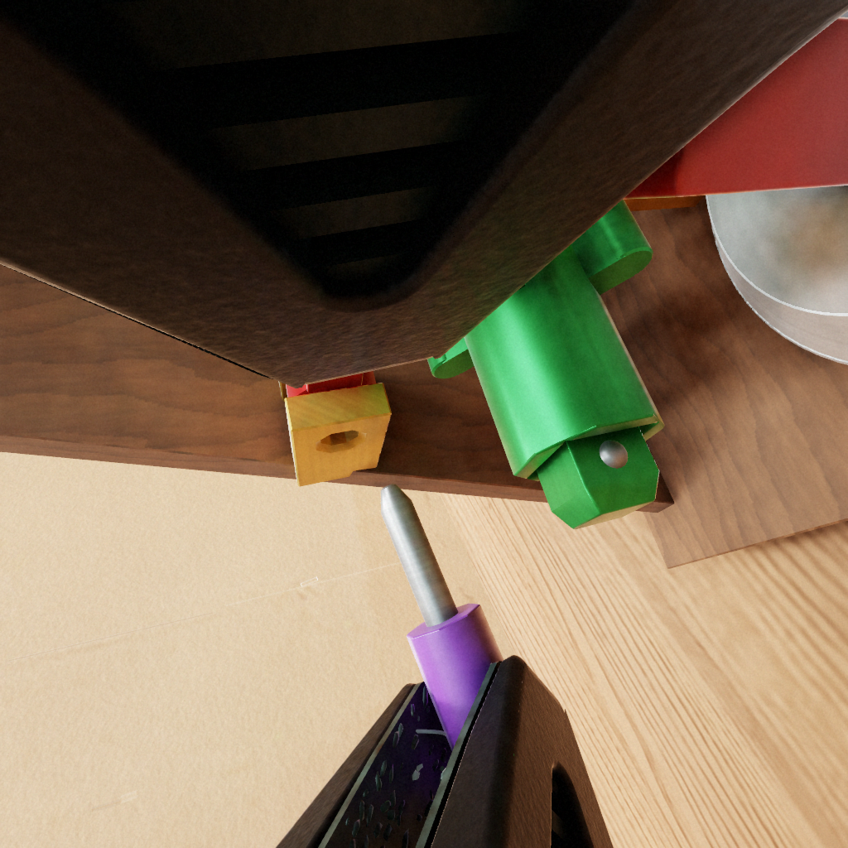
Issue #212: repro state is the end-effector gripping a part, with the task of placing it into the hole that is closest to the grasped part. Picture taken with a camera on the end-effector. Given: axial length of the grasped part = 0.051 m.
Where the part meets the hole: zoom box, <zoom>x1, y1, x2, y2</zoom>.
<zoom>250, 370, 520, 640</zoom>
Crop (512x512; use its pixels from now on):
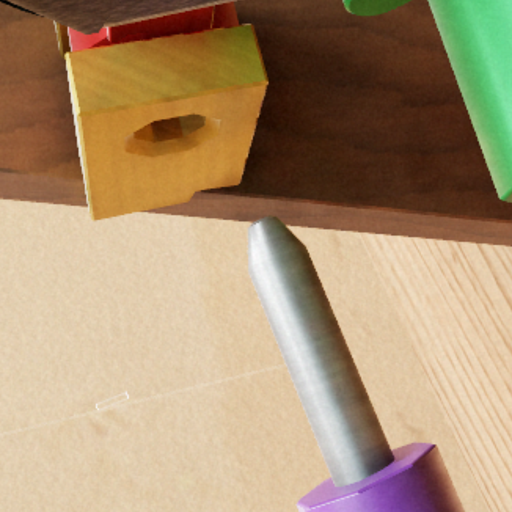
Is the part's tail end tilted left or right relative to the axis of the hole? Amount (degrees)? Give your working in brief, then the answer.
Leading end at x=261, y=220
20 mm back along its center line: x=343, y=419
If it were straight, that would be at x=315, y=430
The difference has a component of 31.6 px right
At about 11.06 px/mm, that's 31.6 / 11.06 = 2.9 mm
Its tail end leans asin(2.9 / 20) = 8° that way, so its leading end points left
Final answer: right, 8 deg
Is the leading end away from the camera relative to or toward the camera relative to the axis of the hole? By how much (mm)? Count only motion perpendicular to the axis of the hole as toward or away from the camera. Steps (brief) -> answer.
Leading end at x=261, y=220, hole at x=172, y=135
Gap along the axis ≈ 7.0 mm
Pushed straight in, it lands at x=244, y=154
Its miss has a component of 35.1 px away from the camera
Scale that way ≈ 3.79 px/mm
Offset = 35.1 / 3.79 = 9.3 mm
Final answer: away, 9.3 mm
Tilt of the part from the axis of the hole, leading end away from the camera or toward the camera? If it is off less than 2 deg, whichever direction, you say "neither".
toward
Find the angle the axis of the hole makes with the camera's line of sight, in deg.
68 deg
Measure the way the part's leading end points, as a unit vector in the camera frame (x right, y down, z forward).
[-0.39, -0.90, 0.18]
